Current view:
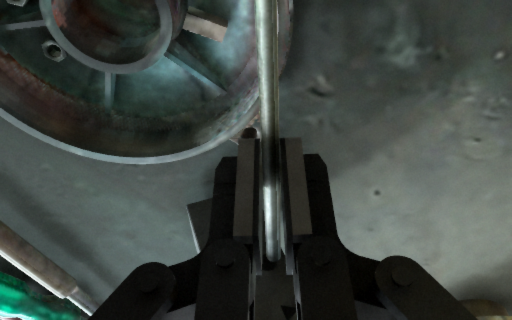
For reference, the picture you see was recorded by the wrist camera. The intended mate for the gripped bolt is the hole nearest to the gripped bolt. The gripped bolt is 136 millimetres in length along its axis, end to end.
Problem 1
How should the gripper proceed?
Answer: Move the gripped bolt 3 mm to the left and 2 mm toward the viewer. Then push it straight in.
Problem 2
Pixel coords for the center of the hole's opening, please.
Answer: (267,262)
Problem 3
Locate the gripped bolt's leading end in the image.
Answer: (273,255)
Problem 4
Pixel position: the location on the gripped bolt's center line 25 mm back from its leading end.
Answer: (272,213)
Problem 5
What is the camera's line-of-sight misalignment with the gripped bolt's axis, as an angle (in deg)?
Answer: 38
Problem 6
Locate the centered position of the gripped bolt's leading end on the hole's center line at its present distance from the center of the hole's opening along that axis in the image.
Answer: (267,259)
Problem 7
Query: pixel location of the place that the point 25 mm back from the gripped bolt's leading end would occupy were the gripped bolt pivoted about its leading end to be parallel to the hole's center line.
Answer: (271,214)
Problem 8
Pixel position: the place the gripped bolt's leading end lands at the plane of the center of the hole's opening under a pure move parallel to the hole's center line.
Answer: (273,258)
